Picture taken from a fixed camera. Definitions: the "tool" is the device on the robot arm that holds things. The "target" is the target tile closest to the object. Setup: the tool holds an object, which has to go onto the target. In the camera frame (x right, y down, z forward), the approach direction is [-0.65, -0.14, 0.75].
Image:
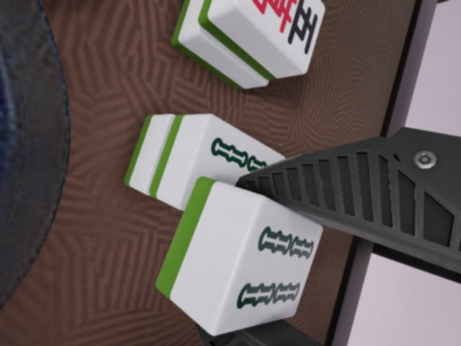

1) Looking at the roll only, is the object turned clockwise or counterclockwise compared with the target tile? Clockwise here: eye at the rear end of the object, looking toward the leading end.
Clockwise
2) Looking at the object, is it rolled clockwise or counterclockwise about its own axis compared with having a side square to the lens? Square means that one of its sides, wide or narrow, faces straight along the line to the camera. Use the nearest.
Counterclockwise
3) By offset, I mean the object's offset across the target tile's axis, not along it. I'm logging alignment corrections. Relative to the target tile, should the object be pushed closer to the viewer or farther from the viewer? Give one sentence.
It should be pushed farther from the viewer.
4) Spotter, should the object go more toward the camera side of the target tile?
No
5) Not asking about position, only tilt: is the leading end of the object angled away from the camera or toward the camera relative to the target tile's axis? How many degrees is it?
Toward, 8°
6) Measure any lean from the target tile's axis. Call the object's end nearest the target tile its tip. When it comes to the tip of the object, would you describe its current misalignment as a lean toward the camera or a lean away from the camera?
Toward
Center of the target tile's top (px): x=241, y=179
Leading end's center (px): x=224, y=239
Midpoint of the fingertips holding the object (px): x=232, y=242
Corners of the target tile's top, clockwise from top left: x=209, y=110, x=288, y=157, x=266, y=231, x=176, y=209
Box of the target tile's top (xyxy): [176, 110, 288, 231]
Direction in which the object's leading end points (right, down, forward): [-0.73, -0.21, 0.65]
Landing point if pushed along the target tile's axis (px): x=215, y=234
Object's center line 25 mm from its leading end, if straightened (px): x=277, y=266
